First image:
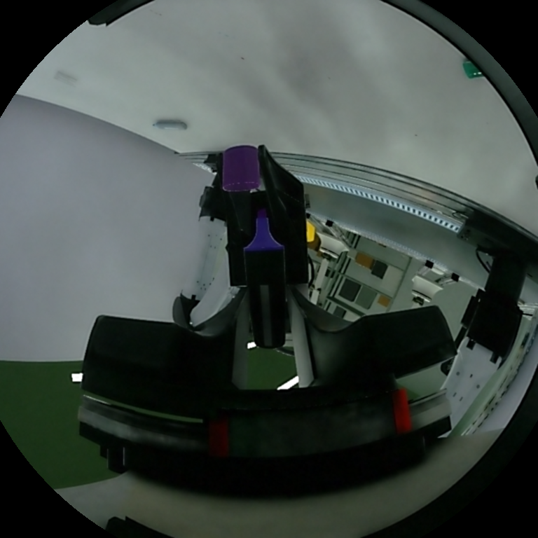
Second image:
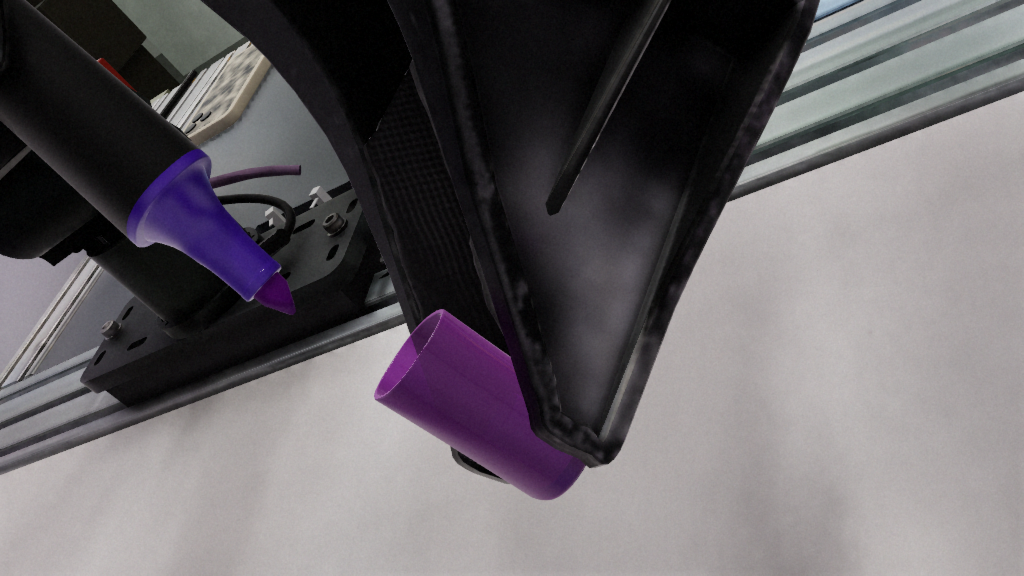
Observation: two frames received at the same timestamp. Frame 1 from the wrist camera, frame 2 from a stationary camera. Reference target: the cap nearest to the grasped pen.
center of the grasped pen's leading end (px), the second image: (295, 311)
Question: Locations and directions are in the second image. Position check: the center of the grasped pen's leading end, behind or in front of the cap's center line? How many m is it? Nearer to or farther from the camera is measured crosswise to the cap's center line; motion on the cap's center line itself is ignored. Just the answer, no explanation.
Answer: behind, 0.0133 m
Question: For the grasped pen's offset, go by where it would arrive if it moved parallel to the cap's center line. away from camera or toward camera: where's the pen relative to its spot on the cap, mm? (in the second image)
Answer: away from camera, 13.3 mm
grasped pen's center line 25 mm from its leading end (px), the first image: (263, 245)
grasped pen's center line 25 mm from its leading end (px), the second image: (178, 208)
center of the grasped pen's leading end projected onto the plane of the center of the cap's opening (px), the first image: (260, 184)
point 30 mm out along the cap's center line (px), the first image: (242, 227)
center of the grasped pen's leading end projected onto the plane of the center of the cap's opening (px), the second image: (385, 370)
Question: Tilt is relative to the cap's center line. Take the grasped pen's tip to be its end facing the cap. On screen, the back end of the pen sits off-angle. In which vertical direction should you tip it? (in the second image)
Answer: Down
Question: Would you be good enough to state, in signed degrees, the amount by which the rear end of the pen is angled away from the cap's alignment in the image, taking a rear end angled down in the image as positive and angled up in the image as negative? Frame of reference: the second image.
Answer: -8°
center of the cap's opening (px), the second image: (407, 354)
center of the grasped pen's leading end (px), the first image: (261, 208)
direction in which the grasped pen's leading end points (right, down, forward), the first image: [-0.05, -0.98, -0.17]
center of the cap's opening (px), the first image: (241, 186)
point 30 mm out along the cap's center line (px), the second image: (240, 244)
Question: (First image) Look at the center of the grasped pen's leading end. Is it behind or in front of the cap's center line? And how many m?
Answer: in front, 0.0037 m
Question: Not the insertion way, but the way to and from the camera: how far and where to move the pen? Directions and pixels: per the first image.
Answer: 3.7 mm farther from the camera
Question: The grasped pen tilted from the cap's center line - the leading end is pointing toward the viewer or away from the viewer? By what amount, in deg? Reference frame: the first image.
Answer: toward, 8°
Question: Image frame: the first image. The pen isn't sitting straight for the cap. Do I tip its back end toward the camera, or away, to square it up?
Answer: Toward
